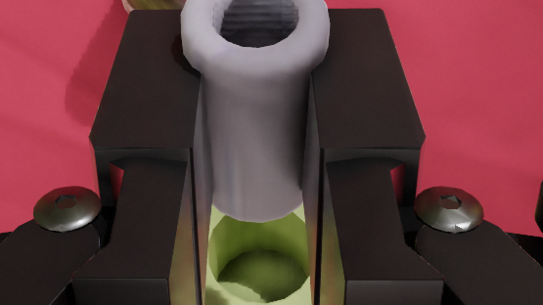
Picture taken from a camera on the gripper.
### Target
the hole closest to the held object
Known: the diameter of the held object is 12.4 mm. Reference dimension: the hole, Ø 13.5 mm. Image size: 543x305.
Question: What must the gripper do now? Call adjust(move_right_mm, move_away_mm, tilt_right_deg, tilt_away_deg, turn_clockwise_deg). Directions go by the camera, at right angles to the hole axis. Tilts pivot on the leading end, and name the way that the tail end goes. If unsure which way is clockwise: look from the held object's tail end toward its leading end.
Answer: adjust(0.2, 1.8, -1, -1, 0)
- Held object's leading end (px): [256, 172]
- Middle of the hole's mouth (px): [261, 250]
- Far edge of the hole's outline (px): [259, 202]
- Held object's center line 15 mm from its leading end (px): [255, 85]
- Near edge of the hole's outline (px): [263, 303]
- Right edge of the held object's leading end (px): [316, 170]
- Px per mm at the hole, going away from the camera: 7.5
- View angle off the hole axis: 26°
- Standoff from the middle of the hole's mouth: 22.0 mm
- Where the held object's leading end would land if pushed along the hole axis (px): [259, 264]
